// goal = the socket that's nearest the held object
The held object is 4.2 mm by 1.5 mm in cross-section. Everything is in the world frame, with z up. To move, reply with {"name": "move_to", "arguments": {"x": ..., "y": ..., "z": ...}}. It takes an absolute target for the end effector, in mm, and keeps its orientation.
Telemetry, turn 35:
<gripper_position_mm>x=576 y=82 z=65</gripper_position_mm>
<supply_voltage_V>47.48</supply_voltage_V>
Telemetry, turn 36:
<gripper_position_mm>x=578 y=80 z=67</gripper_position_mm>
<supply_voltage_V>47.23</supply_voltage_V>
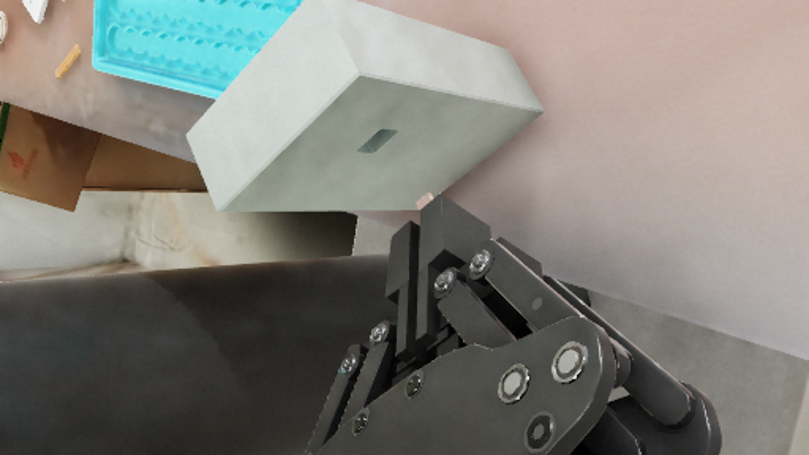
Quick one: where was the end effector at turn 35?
x=576 y=82 z=65
